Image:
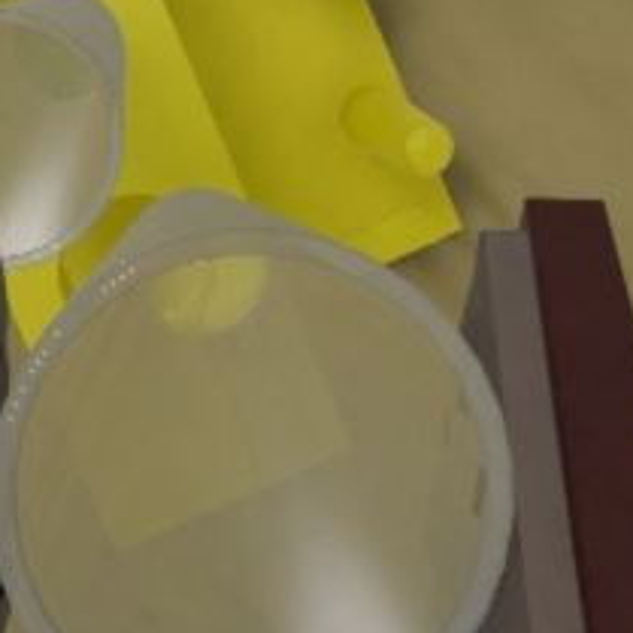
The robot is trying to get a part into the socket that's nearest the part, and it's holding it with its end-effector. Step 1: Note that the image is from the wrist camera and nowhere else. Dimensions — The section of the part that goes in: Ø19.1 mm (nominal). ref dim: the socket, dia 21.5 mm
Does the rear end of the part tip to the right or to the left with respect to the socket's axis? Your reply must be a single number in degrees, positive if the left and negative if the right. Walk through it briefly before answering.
Leading end at [198, 259]
50 mm back along its center line: [203, 280]
If it were straight, that would be at [214, 323]
The difference has a component of 11.4 px to the left
At about 9.11 px/mm, that's 11.4 / 9.11 = 1.3 mm
Its rear end leans asin(1.3 / 50) = 1° that way, so its leading end points to the right
Answer: 1

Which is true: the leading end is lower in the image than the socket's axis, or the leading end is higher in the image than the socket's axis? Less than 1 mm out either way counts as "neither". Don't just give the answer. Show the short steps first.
Leading end at [198, 259], socket at [138, 274]
Gap along the axis ≈ 2.6 mm
Pushed straight in, it lands at [197, 257]
Its miss has a component of 16.7 px toward the top of the picture
Scale that way ≈ 7.37 px/mm
Offset = 16.7 / 7.37 = 2.3 mm
Answer: higher

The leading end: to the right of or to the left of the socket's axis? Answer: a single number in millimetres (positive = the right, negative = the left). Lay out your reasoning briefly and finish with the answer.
Leading end at [198, 259], socket at [138, 274]
Gap along the axis ≈ 2.6 mm
Pushed straight in, it lands at [197, 257]
Its miss has a component of 59.7 px to the right
Scale that way ≈ 7.4 px/mm
Offset = 59.7 / 7.4 = 8.1 mm
Answer: 8.1

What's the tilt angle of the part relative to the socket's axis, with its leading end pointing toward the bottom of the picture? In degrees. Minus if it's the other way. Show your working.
Leading end at [198, 259]
50 mm back along its center line: [203, 280]
If it were straight, that would be at [214, 323]
The difference has a component of 43.1 px toward the top of the picture
At about 9.08 px/mm, that's 43.1 / 9.08 = 4.7 mm
Its rear end leans asin(4.7 / 50) = 5° that way, so its leading end points toward the bottom of the picture
Answer: 5
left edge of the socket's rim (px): [56, 275]
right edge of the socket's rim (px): [219, 273]
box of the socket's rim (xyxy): [57, 194, 217, 353]
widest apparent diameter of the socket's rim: 162 px
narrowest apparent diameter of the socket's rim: 158 px
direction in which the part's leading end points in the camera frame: [-0.03, 0.07, 1.00]
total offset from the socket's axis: 8.4 mm
